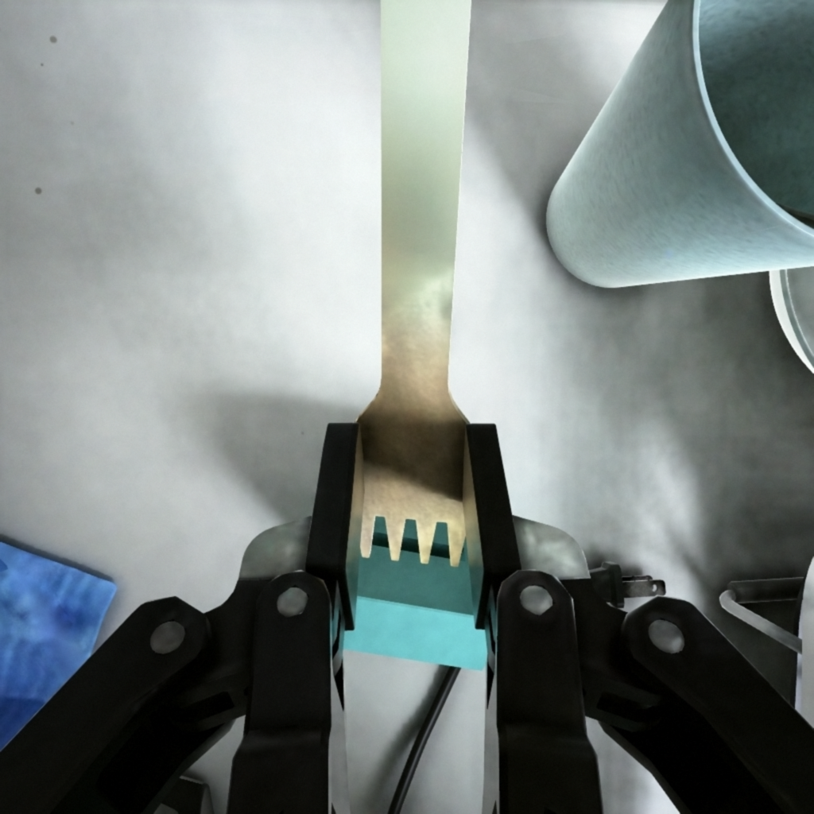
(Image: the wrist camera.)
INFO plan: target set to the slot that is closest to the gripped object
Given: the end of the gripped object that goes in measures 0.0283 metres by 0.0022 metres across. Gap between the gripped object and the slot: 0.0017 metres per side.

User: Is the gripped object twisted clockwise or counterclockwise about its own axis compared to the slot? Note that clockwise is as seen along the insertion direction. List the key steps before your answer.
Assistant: Across its leading end, its midline runs from (362, 554) to (458, 564)
Matched to the slot, that would run from (361, 558) to (458, 559)
So it's rolled about 7° clockwise
=> clockwise
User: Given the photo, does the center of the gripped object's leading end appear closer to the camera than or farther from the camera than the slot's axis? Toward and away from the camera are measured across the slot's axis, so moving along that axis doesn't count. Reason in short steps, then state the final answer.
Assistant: Leading end at (410, 559), slot at (414, 545)
Gap along the axis ≈ 16.6 mm
Pushed straight in, it lands at (395, 601)
Its miss has a component of 58.5 px closer to the camera
Scale that way ≈ 2.6 px/mm
Offset = 58.5 / 2.6 = 22.5 mm
=> closer
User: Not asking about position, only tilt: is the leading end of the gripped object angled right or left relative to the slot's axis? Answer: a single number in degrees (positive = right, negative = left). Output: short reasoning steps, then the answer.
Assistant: Leading end at (410, 559)
50 mm back along its center line: (414, 385)
If it were straight, that would be at (465, 396)
The difference has a component of 51.7 px left
At about 4.7 px/mm, that's 51.7 / 4.7 = 11.0 mm
Its rear end leans asin(11.0 / 50) = 13° that way, so its leading end points right
=> 13
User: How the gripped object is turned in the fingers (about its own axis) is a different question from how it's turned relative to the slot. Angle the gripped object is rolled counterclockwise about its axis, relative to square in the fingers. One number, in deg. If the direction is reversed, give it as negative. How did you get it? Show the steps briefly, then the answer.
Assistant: Across its leading end, its midline runs from (362, 554) to (458, 564)
Square in the fingers, that would run from (361, 558) to (458, 559)
So it's rolled about 7° clockwise
=> -7
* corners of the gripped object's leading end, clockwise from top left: (362, 551), (459, 561), (458, 567), (361, 557)
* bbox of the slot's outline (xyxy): [363, 530, 465, 561]
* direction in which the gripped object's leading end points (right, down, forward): [-0.02, 0.87, 0.49]
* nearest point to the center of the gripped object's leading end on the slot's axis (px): (428, 505)
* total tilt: 13°
